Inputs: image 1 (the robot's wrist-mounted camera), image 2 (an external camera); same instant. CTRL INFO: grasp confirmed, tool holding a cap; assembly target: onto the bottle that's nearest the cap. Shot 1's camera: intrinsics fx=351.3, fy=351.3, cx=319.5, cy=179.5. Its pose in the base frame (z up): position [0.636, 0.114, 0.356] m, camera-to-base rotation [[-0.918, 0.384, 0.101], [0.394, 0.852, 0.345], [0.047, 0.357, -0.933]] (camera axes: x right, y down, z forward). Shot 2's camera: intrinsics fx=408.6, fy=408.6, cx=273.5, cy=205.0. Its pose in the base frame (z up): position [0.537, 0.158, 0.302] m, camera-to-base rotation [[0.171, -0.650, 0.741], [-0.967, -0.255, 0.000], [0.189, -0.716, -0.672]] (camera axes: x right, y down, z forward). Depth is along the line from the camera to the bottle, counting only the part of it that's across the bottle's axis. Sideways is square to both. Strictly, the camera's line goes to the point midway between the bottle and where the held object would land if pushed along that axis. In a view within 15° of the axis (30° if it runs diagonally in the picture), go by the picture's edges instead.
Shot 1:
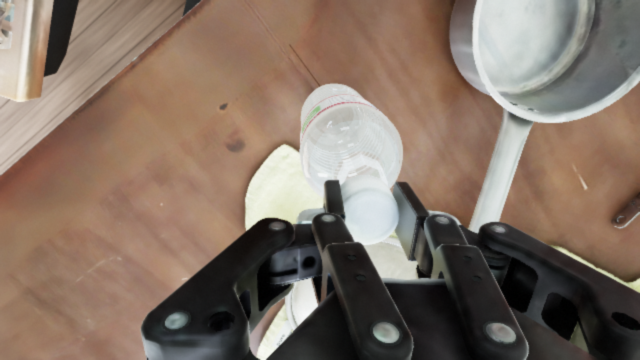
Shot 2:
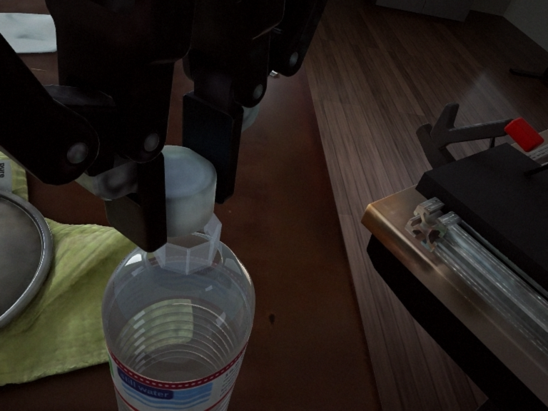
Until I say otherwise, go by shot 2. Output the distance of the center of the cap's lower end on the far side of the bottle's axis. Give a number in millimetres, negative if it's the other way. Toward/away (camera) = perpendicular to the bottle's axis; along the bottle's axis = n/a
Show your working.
Shot 2: leading end at (171,206), bottle at (186,224)
Shot 1: leading end at (362,202), bottle at (364,185)
Let g be the gap along the axis, d the offset away from shot 2's camera, and s the offset to the right in shot 2
s ≈ -5.6 mm
In shot 2 it looks 6.3 mm out along the axis: 0.68 g + 0.73 d + 0.02 s = 6.3
In shot 1 it looks -4.3 mm across the axis (right is positive): -0.96 d - 0.28 s = -4.3
Solving: g = 2.9 mm, d = 6.1 mm
Answer: 6.1
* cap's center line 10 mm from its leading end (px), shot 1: (365,211)
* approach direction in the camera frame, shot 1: [-0.05, -0.36, 0.93]
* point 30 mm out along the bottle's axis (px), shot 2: (191,157)
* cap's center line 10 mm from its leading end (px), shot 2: (172,185)
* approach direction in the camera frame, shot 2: [-0.19, 0.72, 0.67]
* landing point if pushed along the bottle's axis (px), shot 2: (171,211)
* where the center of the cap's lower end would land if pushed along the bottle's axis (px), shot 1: (361,200)

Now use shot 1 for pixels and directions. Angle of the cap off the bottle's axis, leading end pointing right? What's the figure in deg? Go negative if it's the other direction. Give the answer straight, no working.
0

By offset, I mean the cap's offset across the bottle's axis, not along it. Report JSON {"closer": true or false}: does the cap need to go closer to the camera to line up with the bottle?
{"closer": true}
